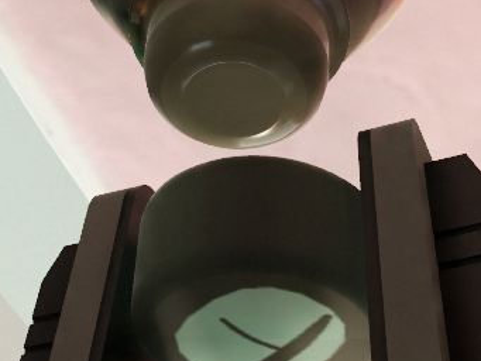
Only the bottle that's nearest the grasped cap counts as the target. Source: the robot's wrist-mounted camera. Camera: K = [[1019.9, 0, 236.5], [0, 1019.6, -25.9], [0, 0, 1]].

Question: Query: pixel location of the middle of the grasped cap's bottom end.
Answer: (263, 228)
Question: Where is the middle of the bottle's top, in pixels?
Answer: (233, 100)
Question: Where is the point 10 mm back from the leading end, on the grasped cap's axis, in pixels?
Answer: (260, 298)
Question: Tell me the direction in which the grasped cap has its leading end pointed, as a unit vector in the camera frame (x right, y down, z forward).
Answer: [0.06, -0.60, 0.80]
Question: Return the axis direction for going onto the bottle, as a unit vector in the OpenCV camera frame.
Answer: [0.07, -0.58, 0.81]
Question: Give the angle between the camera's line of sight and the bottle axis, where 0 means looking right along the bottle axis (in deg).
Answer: 43
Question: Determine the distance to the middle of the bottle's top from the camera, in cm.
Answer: 13.9 cm
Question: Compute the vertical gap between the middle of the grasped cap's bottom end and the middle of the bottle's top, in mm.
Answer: 19.2
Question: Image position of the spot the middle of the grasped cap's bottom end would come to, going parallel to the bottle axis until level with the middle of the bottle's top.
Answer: (270, 118)
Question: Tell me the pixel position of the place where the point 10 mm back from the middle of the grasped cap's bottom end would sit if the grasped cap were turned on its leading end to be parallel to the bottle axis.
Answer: (259, 297)
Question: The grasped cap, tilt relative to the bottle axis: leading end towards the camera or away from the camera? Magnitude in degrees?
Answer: 2 degrees towards
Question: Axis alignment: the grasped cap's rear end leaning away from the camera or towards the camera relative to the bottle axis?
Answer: Away
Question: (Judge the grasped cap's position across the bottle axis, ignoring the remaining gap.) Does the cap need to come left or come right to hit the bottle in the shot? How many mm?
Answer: Left, 5.3 mm
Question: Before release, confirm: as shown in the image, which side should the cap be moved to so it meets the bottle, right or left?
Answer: Left
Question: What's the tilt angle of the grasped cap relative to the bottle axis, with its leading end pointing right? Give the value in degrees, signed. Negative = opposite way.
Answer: -1
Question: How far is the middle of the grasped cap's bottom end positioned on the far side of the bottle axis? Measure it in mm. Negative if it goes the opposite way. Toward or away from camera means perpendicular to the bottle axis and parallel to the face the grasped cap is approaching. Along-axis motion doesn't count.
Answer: 2.8
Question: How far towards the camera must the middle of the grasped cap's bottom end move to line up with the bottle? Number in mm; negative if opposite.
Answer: 2.8
